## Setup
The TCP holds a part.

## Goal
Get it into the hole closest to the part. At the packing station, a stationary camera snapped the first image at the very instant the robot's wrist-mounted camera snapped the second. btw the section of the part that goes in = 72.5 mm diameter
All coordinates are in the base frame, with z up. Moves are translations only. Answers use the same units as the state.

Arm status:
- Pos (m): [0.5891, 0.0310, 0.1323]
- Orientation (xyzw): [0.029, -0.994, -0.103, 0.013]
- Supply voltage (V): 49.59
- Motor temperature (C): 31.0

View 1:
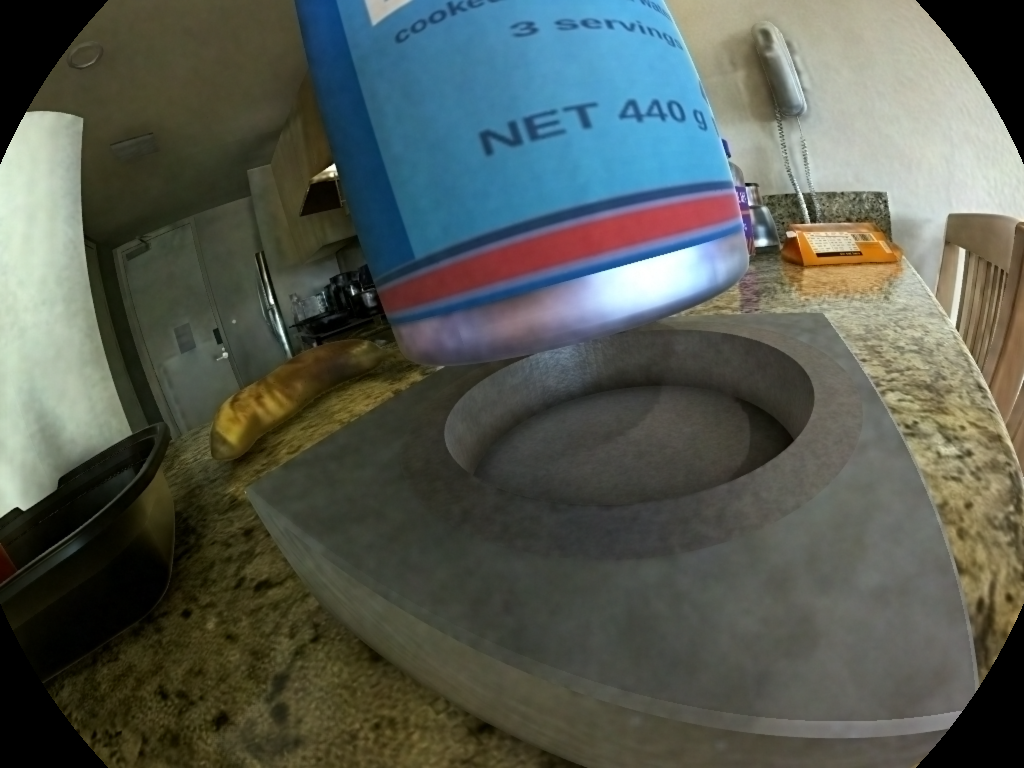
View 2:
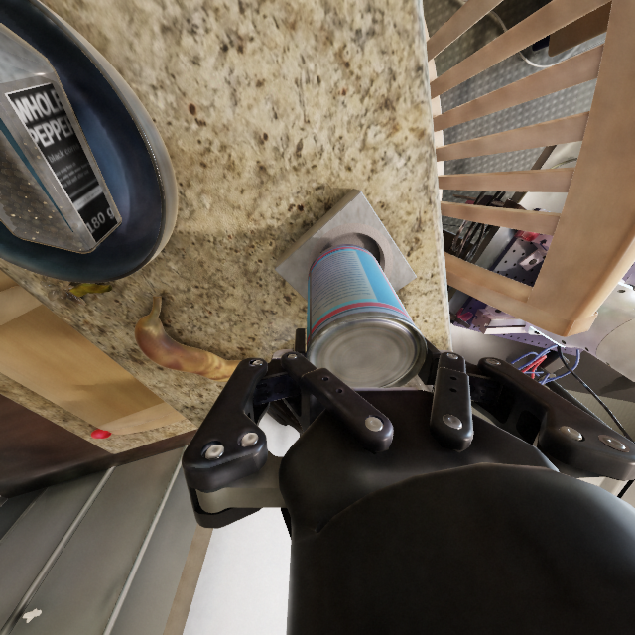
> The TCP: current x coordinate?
0.5891
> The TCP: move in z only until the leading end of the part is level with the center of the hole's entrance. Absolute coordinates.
[0.5891, 0.0310, 0.1149]
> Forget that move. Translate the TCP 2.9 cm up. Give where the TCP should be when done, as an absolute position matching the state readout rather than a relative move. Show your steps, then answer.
Now at [0.5891, 0.0310, 0.1323]
Move by [0.0000, 0.0000, 0.0290]
x: 0.5891 + 0.0000 = 0.5891
y: 0.0310 + 0.0000 = 0.0310
z: 0.1323 + 0.0290 = 0.1613
=> [0.5891, 0.0310, 0.1613]
